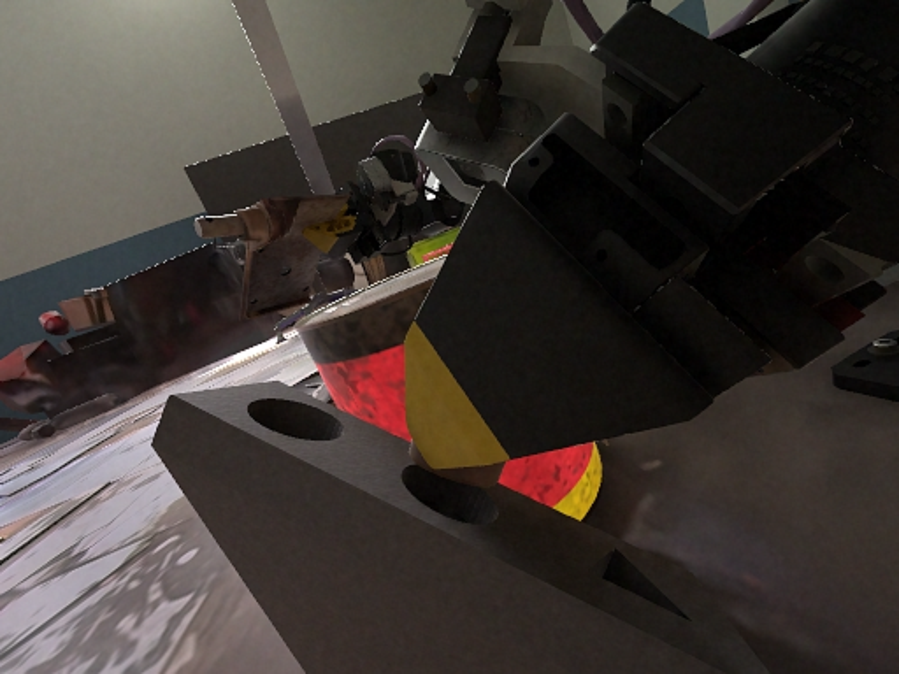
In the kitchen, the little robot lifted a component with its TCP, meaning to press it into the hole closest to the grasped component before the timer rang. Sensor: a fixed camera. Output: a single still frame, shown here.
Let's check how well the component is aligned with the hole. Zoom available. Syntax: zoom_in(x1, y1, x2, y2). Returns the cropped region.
zoom_in(350, 420, 570, 640)
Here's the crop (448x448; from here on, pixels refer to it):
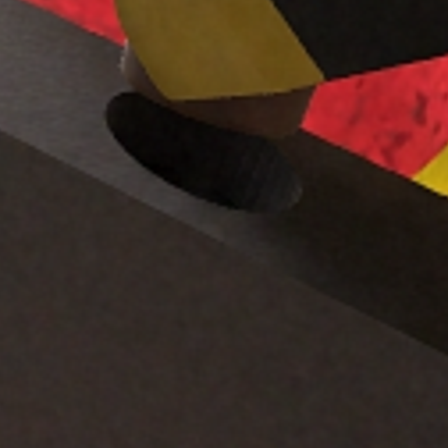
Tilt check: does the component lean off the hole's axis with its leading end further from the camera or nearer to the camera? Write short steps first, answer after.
Leading end at (207, 101)
10 mm back along its center line: (226, 39)
If it were straight, that would be at (231, 42)
The difference has a component of 2.7 px further from the camera
At about 1.78 px/mm, that's 2.7 / 1.78 = 1.5 mm
Its tail end leans asin(1.5 / 10) = 9° that way, so its leading end points nearer to the camera
Final answer: nearer
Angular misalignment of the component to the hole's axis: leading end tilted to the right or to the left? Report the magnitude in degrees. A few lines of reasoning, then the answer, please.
Leading end at (207, 101)
10 mm back along its center line: (226, 39)
If it were straight, that would be at (231, 42)
The difference has a component of 5.9 px to the left
At about 6.4 px/mm, that's 5.9 / 6.4 = 0.9 mm
Its tail end leans asin(0.9 / 10) = 5° that way, so its leading end points to the right
Final answer: right, 5°
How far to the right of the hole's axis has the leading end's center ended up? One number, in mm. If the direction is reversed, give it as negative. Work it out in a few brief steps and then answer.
Leading end at (207, 101), hole at (203, 144)
Gap along the axis ≈ 6.5 mm
Pushed straight in, it lands at (192, 138)
Its miss has a component of 11.4 px to the left
Scale that way ≈ 6.44 px/mm
Offset = 11.4 / 6.44 = 1.8 mm
Final answer: -1.8
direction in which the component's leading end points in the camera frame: [-0.30, 0.95, -0.12]
